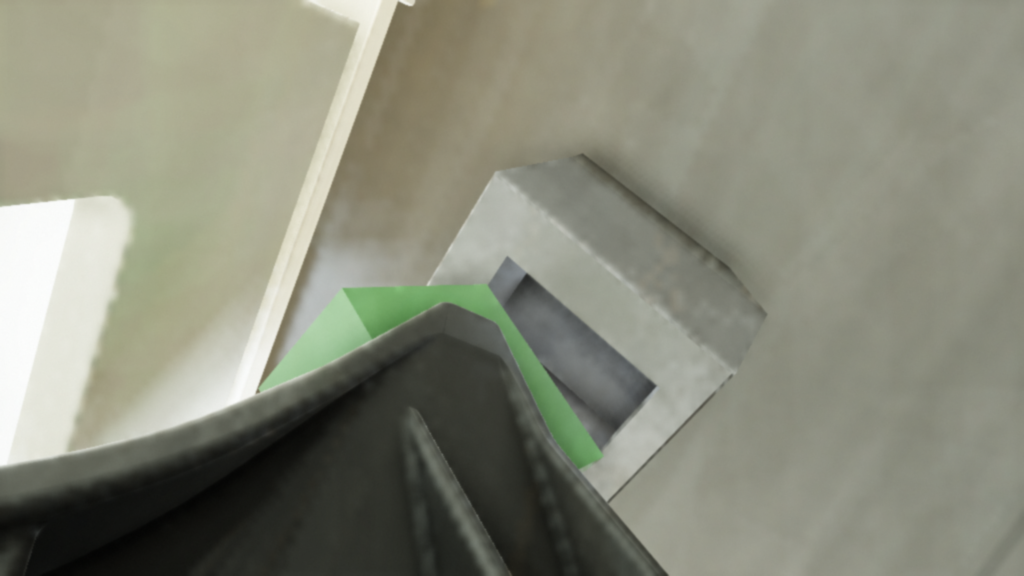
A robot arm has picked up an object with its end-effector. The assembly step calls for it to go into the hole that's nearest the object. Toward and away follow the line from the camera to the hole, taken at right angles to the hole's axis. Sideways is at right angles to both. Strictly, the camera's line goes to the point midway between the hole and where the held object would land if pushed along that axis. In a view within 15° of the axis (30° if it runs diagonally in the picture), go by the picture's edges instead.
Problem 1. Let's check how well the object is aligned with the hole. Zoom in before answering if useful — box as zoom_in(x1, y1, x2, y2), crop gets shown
zoom_in(330, 76, 830, 576)
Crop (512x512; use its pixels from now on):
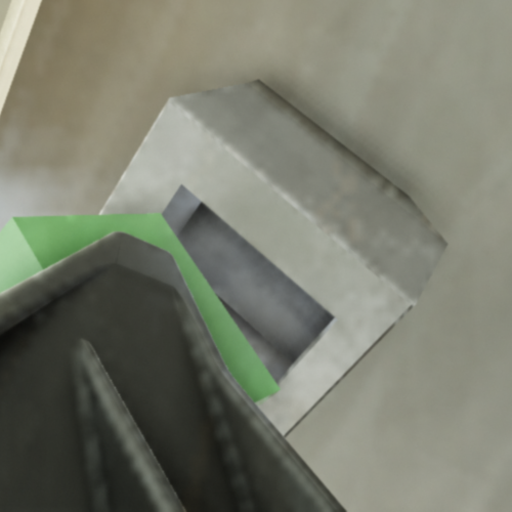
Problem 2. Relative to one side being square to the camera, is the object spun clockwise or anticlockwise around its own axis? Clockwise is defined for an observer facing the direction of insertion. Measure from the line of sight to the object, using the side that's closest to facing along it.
Anticlockwise
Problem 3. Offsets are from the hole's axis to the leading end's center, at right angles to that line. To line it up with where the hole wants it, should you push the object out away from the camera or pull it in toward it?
Pull in
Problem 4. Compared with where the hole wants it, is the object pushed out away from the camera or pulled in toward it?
Pushed out
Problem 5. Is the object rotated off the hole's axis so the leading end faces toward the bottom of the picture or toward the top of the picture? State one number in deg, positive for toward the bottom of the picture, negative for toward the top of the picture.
13.2
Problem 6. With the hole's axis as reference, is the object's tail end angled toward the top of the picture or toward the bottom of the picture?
Up
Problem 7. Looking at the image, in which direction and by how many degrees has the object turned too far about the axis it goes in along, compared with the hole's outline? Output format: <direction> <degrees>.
clockwise 8.3
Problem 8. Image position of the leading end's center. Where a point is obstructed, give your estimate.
(171, 337)
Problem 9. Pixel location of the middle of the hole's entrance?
(220, 297)
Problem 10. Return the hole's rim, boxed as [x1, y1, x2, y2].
[118, 183, 338, 407]
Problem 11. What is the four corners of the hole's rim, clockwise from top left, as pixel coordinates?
(181, 183), (338, 319), (257, 407), (118, 278)
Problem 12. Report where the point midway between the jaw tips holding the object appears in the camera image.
(86, 298)
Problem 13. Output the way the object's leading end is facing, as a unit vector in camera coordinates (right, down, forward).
[0.55, -0.02, 0.83]
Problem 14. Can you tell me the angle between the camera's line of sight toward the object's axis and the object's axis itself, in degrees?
36.3
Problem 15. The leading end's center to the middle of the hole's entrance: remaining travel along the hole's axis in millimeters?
16 mm
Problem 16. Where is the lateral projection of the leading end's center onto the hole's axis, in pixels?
(183, 326)
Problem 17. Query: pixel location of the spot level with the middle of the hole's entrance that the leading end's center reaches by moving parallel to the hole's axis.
(209, 307)
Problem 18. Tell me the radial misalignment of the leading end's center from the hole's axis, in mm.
4
